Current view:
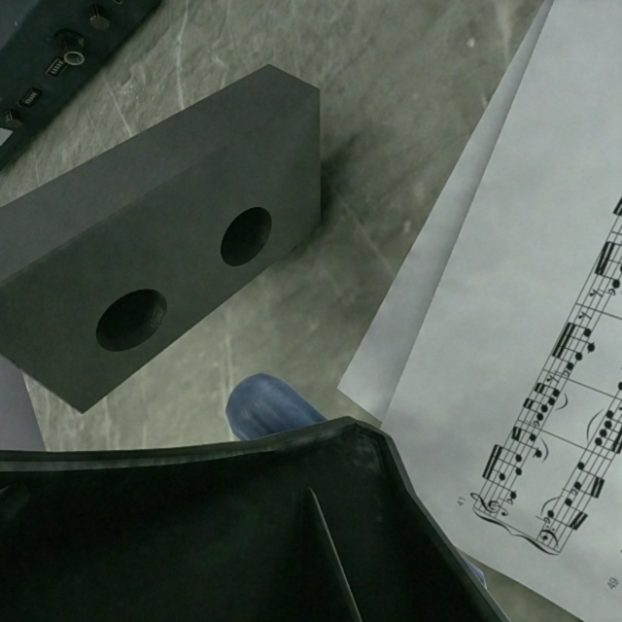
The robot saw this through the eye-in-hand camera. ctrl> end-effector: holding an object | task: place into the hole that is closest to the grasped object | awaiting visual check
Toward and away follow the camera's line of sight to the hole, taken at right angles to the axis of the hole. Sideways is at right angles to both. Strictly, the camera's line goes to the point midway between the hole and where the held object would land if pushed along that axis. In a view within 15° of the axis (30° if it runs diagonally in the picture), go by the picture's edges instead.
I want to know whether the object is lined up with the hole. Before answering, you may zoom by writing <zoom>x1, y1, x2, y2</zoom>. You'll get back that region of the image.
<zoom>50, 180, 350, 480</zoom>
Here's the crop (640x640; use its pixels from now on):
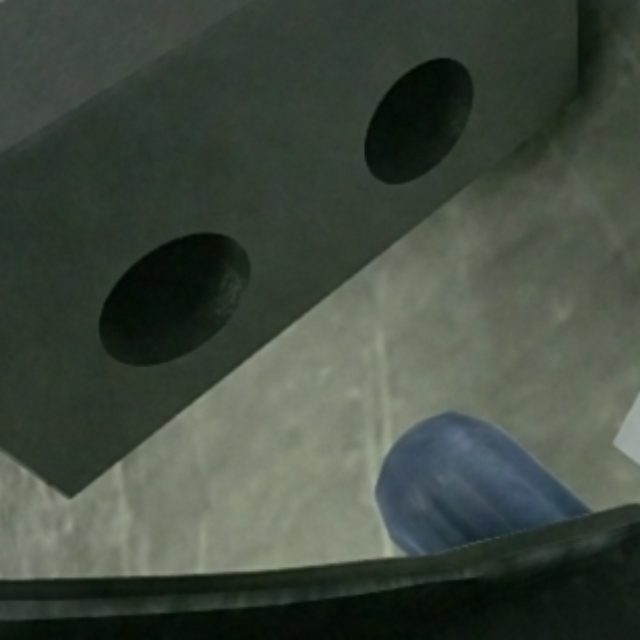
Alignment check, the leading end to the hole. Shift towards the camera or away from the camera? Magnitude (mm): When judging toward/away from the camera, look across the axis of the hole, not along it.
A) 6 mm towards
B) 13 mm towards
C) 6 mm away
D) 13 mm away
B
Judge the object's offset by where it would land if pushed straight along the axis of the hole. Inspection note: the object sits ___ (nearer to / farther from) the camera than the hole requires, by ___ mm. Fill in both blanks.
Farther from, 13 mm
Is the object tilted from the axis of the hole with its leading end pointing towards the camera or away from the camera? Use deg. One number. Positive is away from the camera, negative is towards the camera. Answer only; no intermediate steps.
-1
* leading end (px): (410, 447)
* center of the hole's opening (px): (179, 300)
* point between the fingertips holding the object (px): (560, 589)
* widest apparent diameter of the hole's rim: 172 px
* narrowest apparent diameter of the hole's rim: 105 px
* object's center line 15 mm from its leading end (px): (485, 519)
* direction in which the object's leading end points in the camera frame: [-0.73, -0.57, 0.38]
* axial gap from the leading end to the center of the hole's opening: 35 mm
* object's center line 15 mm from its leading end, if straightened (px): (485, 520)
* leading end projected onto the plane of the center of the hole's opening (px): (260, 302)
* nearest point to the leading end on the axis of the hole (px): (336, 462)
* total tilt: 1°
